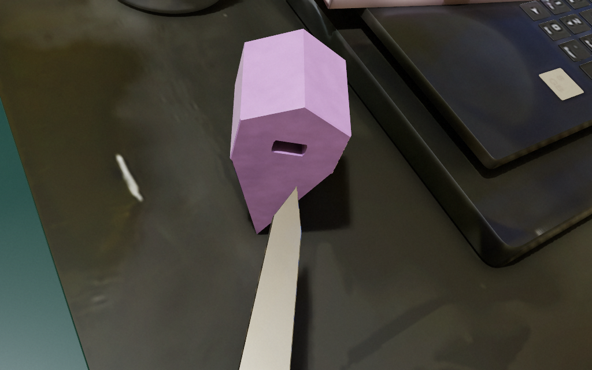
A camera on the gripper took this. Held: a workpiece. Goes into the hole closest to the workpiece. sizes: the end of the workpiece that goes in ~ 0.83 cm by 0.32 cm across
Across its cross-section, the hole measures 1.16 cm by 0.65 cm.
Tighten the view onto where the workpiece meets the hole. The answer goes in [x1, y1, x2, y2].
[180, 100, 380, 300]
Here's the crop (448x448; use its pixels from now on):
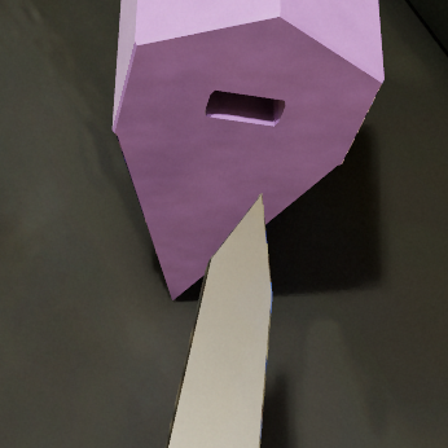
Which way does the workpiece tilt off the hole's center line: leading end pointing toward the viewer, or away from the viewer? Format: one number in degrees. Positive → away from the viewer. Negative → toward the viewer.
1
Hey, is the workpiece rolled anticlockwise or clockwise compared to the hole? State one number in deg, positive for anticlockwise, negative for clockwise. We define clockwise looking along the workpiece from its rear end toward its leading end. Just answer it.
2
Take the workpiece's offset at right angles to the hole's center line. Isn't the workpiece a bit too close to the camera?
Yes
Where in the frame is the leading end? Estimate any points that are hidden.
[259, 196]
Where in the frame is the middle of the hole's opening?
[245, 108]
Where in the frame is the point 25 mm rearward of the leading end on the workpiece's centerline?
[222, 348]
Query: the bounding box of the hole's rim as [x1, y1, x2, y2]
[203, 89, 287, 126]
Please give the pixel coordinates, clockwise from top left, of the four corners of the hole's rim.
[211, 89], [287, 101], [276, 126], [203, 116]
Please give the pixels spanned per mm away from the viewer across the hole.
4.1
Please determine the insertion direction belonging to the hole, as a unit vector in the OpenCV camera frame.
[-0.01, -0.82, 0.57]
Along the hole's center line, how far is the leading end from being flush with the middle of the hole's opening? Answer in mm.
18.5 mm
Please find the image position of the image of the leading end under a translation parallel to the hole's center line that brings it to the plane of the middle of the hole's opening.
[258, 95]
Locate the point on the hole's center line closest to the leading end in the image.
[245, 209]
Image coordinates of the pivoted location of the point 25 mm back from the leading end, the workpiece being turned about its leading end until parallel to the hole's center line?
[261, 353]
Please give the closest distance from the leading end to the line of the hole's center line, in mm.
3.8 mm
